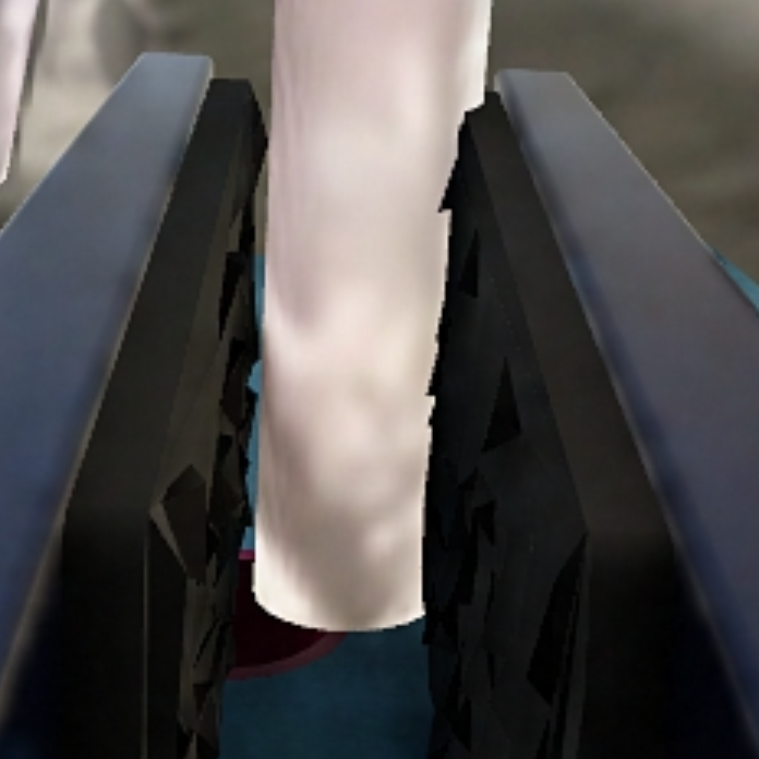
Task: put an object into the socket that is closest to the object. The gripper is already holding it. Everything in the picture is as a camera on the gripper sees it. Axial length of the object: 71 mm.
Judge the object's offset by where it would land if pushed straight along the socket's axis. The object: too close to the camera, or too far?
Too close
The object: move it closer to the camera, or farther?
Farther
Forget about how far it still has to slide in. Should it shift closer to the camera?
No
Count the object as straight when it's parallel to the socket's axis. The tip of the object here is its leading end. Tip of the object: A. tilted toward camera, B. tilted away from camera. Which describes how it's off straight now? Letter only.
A
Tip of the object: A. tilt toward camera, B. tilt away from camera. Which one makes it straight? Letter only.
B
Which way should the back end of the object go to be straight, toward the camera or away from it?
Toward the camera, by 4°.
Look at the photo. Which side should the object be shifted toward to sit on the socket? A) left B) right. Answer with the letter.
A
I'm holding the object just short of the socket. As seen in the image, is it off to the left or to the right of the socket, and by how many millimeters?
To the right, 6.4 mm
